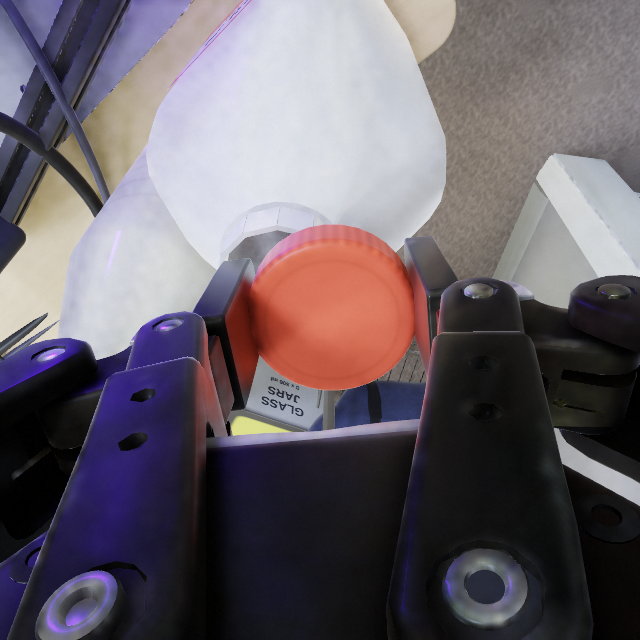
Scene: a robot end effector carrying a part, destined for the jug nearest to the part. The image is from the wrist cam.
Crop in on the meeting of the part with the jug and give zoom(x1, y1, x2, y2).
zoom(80, 80, 450, 450)
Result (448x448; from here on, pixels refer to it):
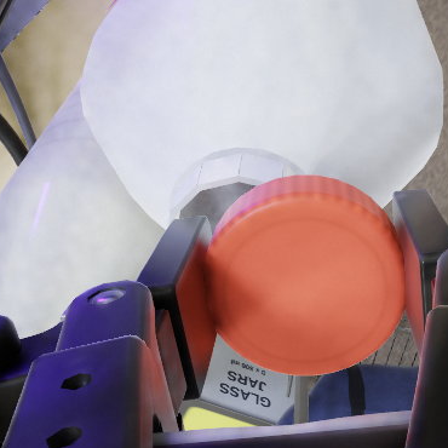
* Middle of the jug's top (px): (243, 244)
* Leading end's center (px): (304, 264)
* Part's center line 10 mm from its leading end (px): (304, 287)
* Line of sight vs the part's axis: 26°
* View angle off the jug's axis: 38°

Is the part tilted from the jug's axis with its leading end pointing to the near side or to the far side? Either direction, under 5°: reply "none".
Far side

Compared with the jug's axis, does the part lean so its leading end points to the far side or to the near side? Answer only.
Far side
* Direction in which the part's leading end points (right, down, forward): [0.02, -0.48, 0.88]

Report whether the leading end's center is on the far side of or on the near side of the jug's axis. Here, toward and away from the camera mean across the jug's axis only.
Near side

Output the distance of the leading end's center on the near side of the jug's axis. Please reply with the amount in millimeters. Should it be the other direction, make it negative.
1.3
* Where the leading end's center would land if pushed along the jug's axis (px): (305, 244)
